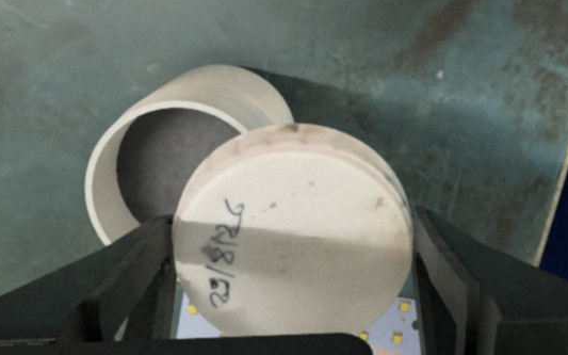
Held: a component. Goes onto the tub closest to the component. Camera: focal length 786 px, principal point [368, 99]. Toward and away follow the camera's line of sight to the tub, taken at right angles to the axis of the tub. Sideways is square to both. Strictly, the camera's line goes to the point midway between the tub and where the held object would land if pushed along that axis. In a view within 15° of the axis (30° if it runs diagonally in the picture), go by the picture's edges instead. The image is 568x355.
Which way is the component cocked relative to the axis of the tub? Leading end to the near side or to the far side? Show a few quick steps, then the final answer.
Leading end at [294, 226]
10 mm back along its center line: [294, 247]
If it were straight, that would be at [291, 239]
The difference has a component of 6.0 px to the far side
At about 3.68 px/mm, that's 6.0 / 3.68 = 1.6 mm
Its back end leans asin(1.6 / 10) = 9° that way, so its leading end points to the near side
So: Near side

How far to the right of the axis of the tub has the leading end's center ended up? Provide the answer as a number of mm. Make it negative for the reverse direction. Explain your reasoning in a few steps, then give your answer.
Leading end at [294, 226], tub at [180, 193]
Gap along the axis ≈ 7.9 mm
Pushed straight on, it lands at [297, 216]
Its miss has a component of 115.2 px right
Scale that way ≈ 3.58 px/mm
Offset = 115.2 / 3.58 = 32.2 mm
So: +32.2
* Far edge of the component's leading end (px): [247, 312]
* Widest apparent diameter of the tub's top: 192 px
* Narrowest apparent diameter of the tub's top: 179 px
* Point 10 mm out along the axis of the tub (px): [172, 205]
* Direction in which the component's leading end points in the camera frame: [-0.07, -0.39, 0.92]
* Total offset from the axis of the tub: 33.2 mm
